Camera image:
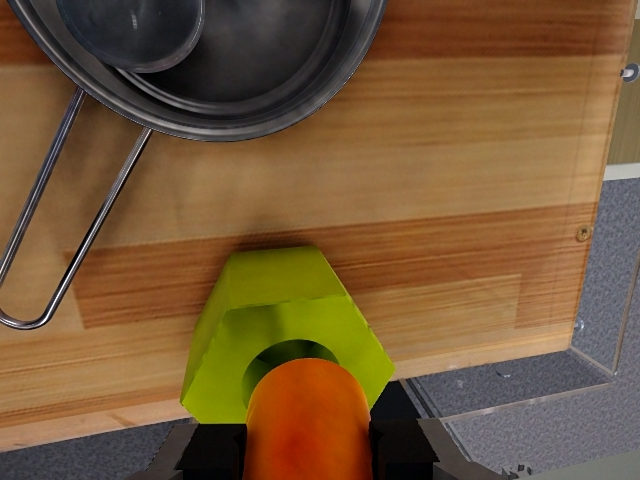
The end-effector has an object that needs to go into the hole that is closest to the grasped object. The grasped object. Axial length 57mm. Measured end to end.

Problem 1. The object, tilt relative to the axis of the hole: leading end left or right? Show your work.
Leading end at (309, 413)
10 mm back along its center line: (310, 441)
If it were straight, that would be at (317, 445)
The difference has a component of 6.3 px left
At about 4.4 px/mm, that's 6.3 / 4.4 = 1.4 mm
Its back end leans asin(1.4 / 10) = 8° that way, so its leading end points right
Answer: Right
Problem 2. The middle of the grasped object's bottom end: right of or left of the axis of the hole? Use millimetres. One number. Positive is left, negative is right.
-2.5
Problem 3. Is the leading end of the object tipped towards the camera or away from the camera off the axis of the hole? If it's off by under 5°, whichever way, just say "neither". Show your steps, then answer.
Leading end at (309, 413)
10 mm back along its center line: (310, 441)
If it were straight, that would be at (317, 445)
The difference has a component of 4.7 px towards the camera
At about 3.34 px/mm, that's 4.7 / 3.34 = 1.4 mm
Its back end leans asin(1.4 / 10) = 8° that way, so its leading end points away from the camera
Answer: Away
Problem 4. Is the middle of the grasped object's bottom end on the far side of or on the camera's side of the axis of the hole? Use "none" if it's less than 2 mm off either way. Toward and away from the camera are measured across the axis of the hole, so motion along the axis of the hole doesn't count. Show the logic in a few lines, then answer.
Leading end at (309, 413), hole at (293, 386)
Gap along the axis ≈ 18.8 mm
Pushed straight in, it lands at (298, 368)
Its miss has a component of 15.7 px towards the camera
Scale that way ≈ 2.74 px/mm
Offset = 15.7 / 2.74 = 5.7 mm
Answer: Camera's side
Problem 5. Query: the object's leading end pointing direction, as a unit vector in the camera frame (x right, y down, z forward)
[-0.04, -0.20, 0.98]
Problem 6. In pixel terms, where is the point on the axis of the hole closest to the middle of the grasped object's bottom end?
(303, 433)
